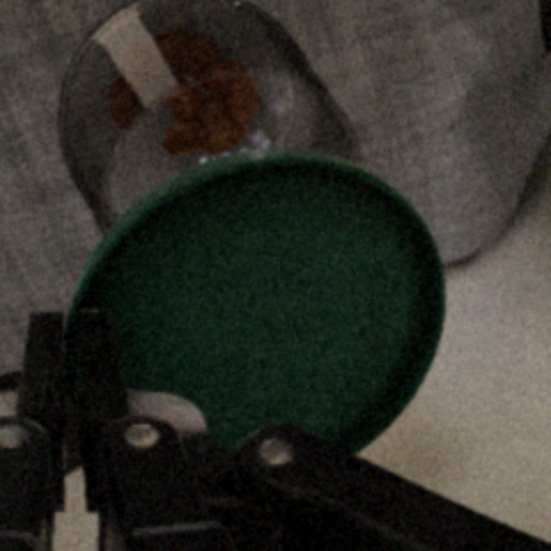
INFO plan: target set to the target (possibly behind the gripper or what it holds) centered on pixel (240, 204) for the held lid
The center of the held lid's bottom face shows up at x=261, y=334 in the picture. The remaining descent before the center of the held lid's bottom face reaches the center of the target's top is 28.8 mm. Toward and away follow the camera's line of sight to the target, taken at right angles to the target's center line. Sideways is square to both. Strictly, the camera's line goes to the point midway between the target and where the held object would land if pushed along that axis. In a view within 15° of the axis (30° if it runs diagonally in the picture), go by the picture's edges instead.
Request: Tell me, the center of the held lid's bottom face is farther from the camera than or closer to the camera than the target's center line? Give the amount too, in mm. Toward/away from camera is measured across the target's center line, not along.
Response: Farther, 17 mm

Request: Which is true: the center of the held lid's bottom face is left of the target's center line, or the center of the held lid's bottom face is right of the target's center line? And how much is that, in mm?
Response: Left, 9 mm

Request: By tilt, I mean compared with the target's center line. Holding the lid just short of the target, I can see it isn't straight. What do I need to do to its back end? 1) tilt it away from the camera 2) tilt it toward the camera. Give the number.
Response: 1

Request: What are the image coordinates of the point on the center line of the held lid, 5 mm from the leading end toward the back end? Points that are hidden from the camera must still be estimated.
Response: x=267, y=346

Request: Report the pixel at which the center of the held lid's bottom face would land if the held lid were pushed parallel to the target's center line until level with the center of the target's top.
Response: x=233, y=271
